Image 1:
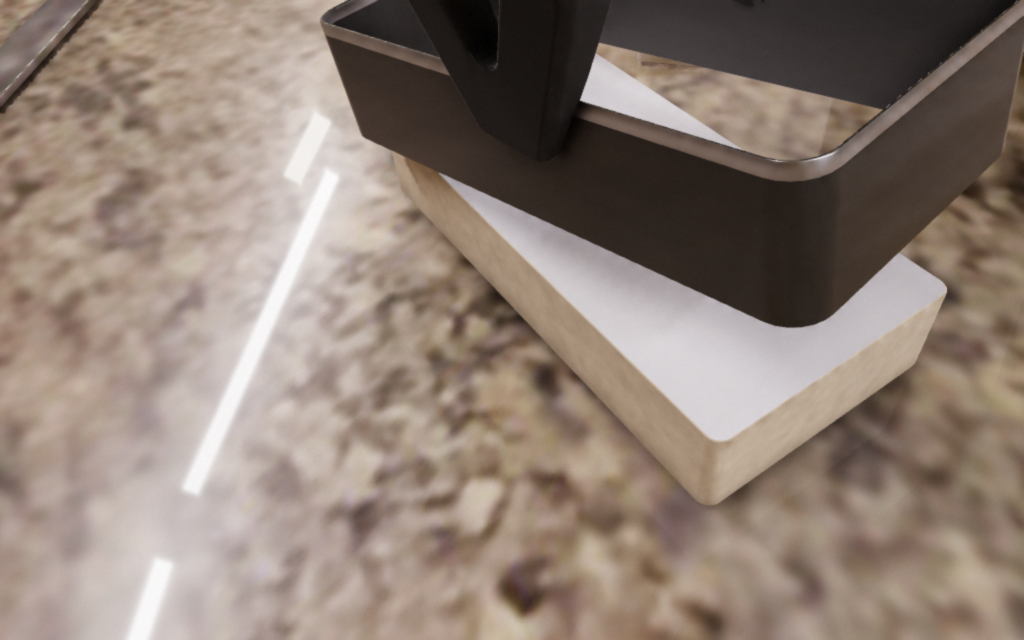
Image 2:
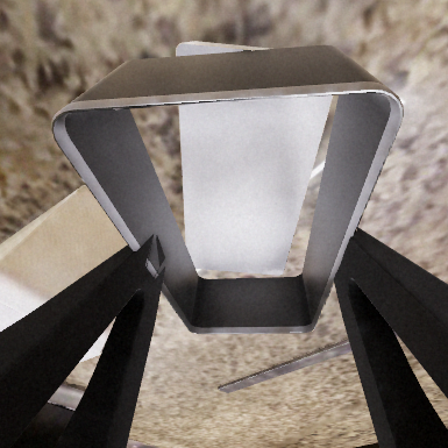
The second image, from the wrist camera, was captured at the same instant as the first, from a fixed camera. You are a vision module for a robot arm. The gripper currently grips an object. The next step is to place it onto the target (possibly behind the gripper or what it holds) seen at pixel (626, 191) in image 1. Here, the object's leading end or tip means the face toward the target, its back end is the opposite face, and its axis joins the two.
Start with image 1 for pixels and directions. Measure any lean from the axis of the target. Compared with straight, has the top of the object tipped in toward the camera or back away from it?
It has tipped 6.5 degrees back away from the camera.
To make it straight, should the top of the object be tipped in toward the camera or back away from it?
It should be tipped 6.5 degrees in toward the camera.
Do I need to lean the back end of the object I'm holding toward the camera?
Yes.
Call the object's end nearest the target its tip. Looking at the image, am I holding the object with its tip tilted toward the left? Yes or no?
No
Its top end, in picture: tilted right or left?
left
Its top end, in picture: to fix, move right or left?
right
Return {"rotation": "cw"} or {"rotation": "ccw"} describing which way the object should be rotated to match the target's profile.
{"rotation": "cw"}
